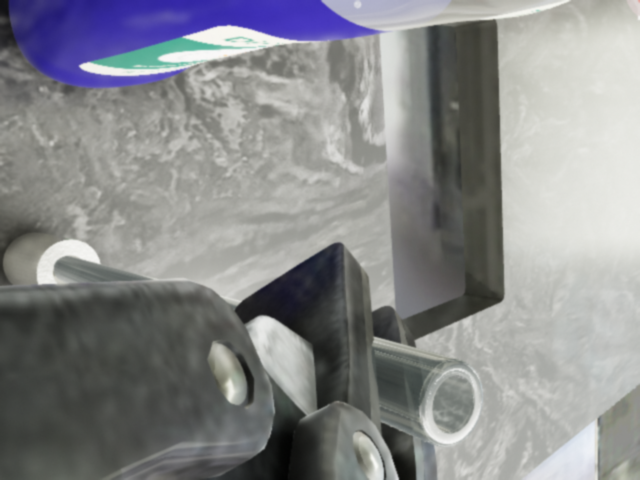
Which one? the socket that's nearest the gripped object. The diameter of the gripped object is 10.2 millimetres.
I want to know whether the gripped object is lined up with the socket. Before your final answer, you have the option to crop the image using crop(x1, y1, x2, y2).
crop(0, 200, 120, 320)
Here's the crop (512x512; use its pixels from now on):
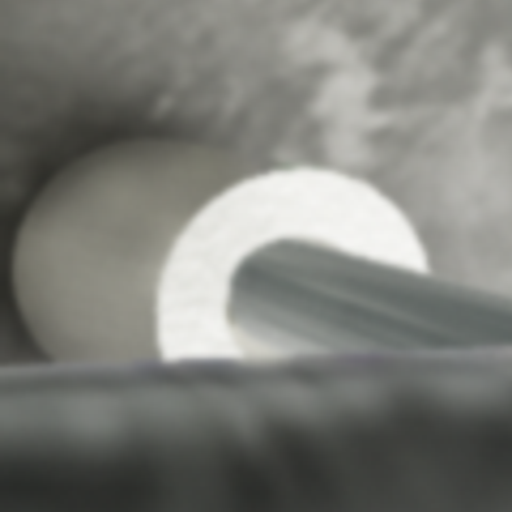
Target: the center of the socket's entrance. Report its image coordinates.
(298,306)
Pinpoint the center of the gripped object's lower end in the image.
(287,293)
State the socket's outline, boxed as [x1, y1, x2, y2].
[226, 235, 368, 377]
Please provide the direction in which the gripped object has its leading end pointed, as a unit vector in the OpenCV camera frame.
[-0.54, -0.04, 0.84]
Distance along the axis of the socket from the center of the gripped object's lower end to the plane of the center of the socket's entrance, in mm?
5 mm
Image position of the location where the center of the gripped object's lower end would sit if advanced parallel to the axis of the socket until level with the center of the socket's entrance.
(268,288)
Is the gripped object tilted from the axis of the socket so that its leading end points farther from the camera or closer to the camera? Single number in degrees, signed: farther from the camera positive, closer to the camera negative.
+10.8
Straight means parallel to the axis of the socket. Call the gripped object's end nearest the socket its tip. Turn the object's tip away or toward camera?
toward
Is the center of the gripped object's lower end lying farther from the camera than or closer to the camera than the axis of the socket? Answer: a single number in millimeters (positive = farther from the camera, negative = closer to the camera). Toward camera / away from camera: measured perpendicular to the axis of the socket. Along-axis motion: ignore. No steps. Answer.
-3
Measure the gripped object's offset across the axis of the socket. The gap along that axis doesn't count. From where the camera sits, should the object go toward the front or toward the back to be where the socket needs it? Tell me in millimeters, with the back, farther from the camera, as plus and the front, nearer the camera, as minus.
+3 mm
